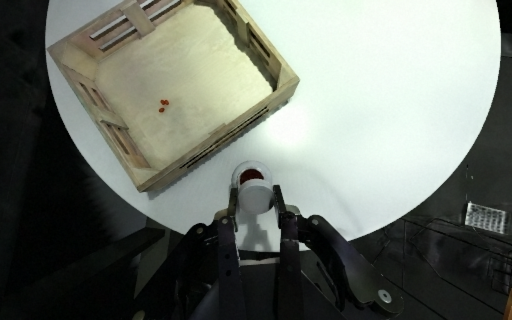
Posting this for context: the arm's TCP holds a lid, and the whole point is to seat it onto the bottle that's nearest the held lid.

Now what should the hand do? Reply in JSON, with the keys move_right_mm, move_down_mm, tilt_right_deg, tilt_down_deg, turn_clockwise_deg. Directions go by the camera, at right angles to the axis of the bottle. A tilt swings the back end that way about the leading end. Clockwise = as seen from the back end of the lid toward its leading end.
{"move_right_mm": -5.7, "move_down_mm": -12.4, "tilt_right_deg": -2, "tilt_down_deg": -32, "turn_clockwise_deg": 0}
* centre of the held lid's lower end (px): (256, 193)
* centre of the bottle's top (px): (251, 181)
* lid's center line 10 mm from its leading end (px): (256, 200)
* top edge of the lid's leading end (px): (256, 178)
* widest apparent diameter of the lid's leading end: 36 px
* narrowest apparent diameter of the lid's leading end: 29 px
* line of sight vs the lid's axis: 39°
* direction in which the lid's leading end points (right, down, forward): [-0.03, -0.45, 0.89]
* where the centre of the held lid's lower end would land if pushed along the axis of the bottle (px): (256, 192)
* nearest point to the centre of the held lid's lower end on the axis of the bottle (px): (251, 182)
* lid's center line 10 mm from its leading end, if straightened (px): (256, 195)
